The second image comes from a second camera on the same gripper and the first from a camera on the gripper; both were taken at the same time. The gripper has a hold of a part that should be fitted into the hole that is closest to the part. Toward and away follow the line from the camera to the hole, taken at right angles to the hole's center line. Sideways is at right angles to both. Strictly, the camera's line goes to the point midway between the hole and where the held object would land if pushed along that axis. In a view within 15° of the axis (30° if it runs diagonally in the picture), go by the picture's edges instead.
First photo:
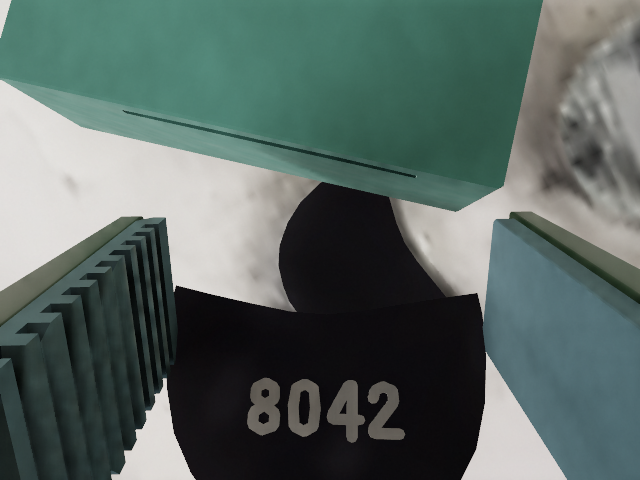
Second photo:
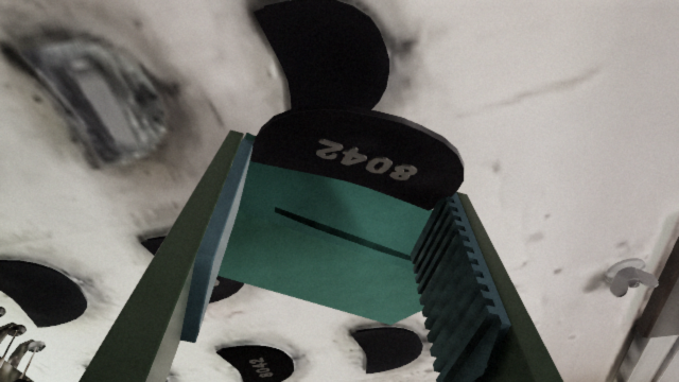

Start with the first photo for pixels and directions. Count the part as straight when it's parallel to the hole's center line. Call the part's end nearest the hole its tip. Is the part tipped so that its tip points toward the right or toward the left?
Its tip points toward the left.

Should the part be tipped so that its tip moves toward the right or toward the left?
Its tip should move toward the right.

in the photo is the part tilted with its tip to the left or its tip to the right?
left

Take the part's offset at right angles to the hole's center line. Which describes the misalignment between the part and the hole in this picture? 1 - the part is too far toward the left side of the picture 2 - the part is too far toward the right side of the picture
2

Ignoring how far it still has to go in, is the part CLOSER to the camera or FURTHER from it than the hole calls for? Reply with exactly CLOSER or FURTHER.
CLOSER

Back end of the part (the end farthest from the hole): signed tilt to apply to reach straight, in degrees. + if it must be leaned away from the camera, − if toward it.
16°

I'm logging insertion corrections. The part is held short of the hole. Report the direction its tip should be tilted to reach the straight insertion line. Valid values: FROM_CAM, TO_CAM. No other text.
TO_CAM

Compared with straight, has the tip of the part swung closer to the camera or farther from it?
farther
